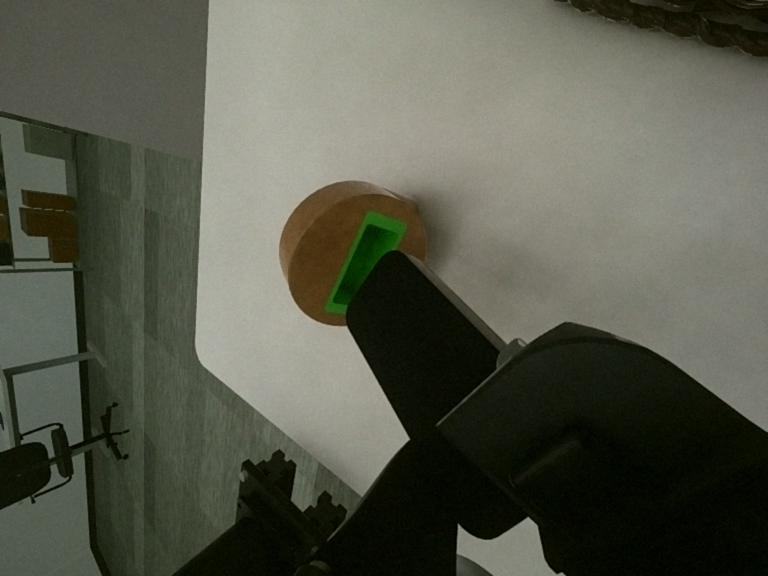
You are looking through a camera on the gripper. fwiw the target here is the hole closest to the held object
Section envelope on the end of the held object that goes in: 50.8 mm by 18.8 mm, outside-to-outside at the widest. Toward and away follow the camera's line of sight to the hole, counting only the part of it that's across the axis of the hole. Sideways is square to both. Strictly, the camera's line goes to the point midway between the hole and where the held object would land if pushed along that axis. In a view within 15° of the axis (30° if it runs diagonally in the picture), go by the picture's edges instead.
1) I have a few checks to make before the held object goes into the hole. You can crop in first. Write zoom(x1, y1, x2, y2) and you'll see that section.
zoom(210, 130, 520, 440)
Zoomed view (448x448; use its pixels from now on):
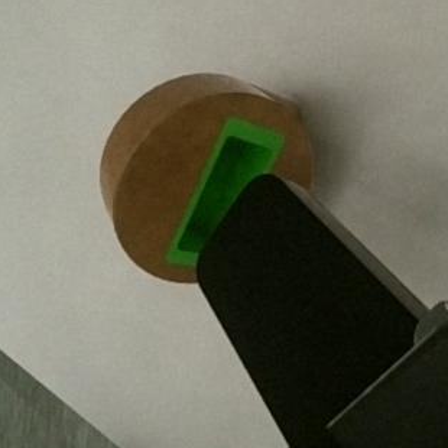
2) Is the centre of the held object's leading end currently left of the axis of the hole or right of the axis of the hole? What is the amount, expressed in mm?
Left, 0.4 mm
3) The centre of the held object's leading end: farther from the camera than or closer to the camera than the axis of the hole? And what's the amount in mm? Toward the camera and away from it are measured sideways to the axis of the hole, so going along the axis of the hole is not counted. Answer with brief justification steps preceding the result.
Leading end at (238, 221), hole at (223, 201)
Gap along the axis ≈ 21.5 mm
Pushed straight in, it lands at (216, 193)
Its miss has a component of 9.9 px closer to the camera
Scale that way ≈ 1.86 px/mm
Offset = 9.9 / 1.86 = 5.3 mm
=> Closer, 5.3 mm
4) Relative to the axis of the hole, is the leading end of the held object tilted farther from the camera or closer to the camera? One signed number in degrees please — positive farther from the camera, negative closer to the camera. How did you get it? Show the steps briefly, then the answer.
Leading end at (238, 221)
50 mm back along its center line: (313, 320)
If it were straight, that would be at (311, 311)
The difference has a component of 9.1 px farther from the camera
At about 1.77 px/mm, that's 9.1 / 1.77 = 5.1 mm
Its rear end leans asin(5.1 / 50) = 6° that way, so its leading end points closer to the camera
=> -6
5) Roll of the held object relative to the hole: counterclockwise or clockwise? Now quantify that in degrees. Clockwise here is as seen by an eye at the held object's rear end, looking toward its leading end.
Clockwise, 8°
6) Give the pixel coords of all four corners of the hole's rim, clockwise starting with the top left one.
(228, 133), (273, 149), (220, 256), (175, 250)
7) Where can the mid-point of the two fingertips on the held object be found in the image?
(390, 414)
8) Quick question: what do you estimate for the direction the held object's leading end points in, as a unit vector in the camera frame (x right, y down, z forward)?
[-0.47, -0.61, 0.64]
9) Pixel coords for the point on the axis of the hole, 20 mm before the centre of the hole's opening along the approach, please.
(244, 226)
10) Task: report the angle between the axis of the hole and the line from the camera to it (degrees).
39°
